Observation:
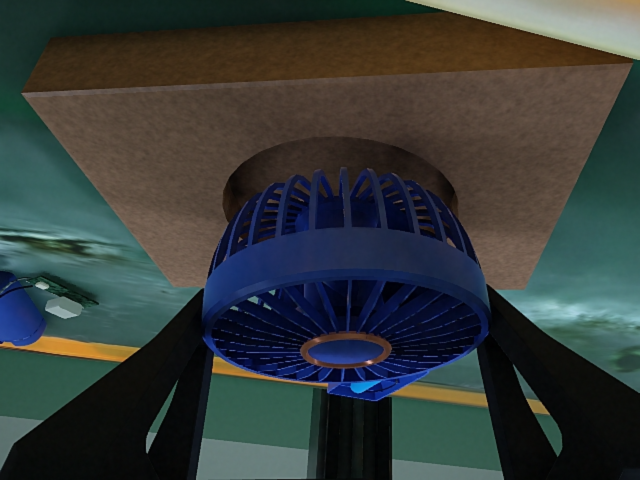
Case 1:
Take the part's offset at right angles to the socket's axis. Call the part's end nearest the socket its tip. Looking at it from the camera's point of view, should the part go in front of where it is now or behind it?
behind
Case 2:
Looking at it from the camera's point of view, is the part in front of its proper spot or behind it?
front
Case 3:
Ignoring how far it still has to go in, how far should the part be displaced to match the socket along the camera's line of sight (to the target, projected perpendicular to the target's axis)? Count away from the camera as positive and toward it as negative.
+5.0 mm
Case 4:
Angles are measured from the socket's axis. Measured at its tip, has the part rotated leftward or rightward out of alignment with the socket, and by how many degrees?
Leftward, 5°
